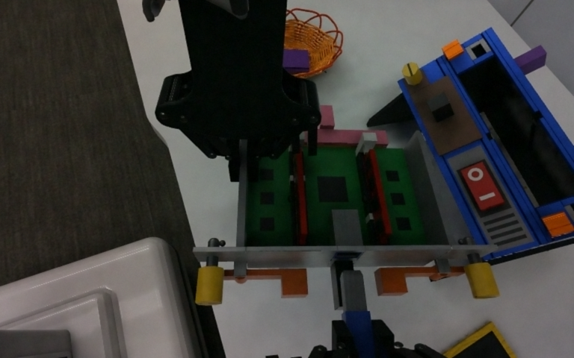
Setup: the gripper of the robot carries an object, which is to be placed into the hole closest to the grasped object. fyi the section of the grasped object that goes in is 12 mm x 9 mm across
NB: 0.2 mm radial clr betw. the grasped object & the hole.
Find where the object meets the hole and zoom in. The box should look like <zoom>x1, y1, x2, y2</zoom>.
<zoom>280, 190, 420, 330</zoom>
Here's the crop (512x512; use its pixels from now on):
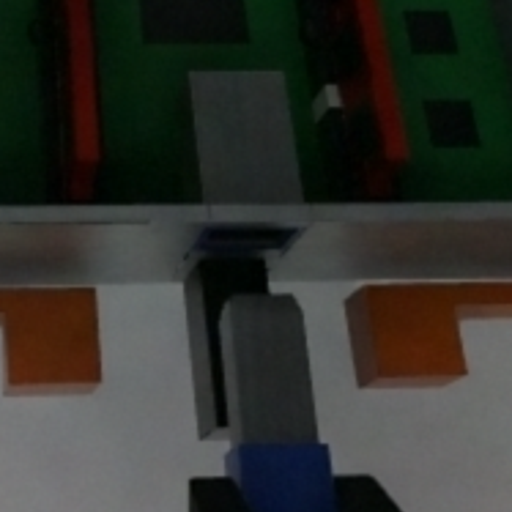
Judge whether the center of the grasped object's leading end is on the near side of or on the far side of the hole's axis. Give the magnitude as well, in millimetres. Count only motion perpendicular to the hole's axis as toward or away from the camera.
1.9 mm to the far side
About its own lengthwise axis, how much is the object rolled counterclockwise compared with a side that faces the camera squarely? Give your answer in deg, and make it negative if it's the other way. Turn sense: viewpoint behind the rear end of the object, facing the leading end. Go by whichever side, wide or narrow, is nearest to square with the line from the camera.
-14
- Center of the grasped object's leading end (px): (258, 298)
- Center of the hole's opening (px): (247, 239)
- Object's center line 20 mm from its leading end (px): (272, 427)
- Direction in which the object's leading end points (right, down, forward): [-0.02, -0.88, 0.48]
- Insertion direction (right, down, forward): [-0.03, -0.87, 0.50]
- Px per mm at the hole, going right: 6.0
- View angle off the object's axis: 78°
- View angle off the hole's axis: 74°
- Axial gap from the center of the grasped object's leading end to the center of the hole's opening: 9.4 mm
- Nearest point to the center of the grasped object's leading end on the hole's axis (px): (254, 296)
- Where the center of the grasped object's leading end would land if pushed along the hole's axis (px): (251, 242)
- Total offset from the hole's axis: 2.0 mm
